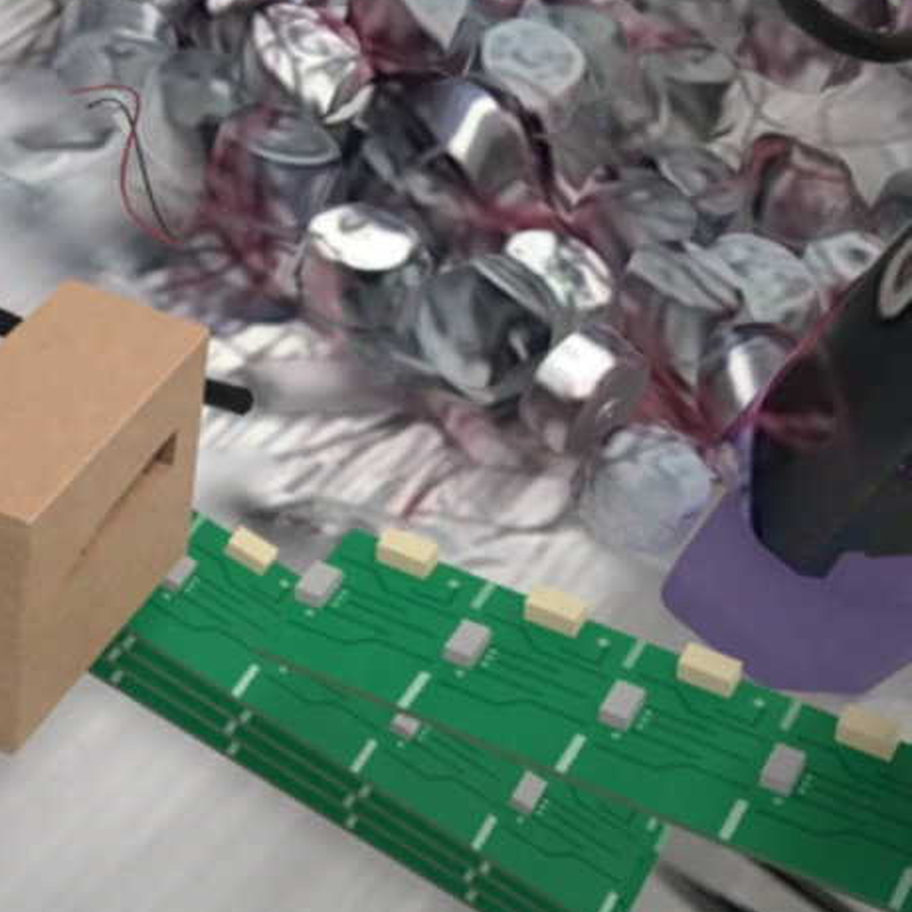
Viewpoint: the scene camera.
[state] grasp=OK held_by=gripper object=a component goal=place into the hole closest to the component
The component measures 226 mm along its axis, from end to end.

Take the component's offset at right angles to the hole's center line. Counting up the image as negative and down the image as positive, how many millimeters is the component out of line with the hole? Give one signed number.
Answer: +0.8 mm
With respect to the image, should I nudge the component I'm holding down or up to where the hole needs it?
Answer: up
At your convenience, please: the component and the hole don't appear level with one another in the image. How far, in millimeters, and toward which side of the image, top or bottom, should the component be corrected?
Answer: Toward the top, 0.8 mm
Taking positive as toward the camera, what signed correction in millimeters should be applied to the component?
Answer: -4.2 mm
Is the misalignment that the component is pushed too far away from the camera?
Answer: No
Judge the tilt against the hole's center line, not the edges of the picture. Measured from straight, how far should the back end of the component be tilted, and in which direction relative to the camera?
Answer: 2°, away from the camera
